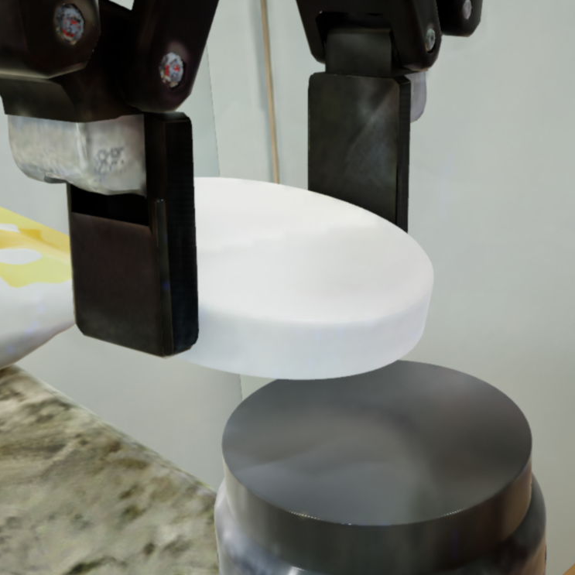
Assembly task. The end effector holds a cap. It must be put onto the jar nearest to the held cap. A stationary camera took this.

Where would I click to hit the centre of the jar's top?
x=374, y=428
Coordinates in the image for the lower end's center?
x=257, y=290
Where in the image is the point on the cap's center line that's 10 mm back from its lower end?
x=265, y=243
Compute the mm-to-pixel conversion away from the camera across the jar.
2.8
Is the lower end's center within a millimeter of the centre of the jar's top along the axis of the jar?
No
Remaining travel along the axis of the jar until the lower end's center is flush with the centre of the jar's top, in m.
0.0233 m
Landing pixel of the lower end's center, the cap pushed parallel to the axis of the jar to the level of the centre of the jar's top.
x=266, y=394
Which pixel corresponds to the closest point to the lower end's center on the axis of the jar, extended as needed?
x=370, y=317
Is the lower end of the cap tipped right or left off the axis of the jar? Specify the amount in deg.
13 deg left
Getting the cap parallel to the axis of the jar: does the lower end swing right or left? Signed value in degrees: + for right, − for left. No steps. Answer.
13
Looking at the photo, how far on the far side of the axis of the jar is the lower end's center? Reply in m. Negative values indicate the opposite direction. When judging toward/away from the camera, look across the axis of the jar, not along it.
0.0153
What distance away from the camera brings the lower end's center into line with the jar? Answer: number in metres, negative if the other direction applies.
-0.0153
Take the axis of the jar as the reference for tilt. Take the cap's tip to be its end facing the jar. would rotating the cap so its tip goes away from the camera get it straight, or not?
no
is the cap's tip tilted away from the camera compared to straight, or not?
yes
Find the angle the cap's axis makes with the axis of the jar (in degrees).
13
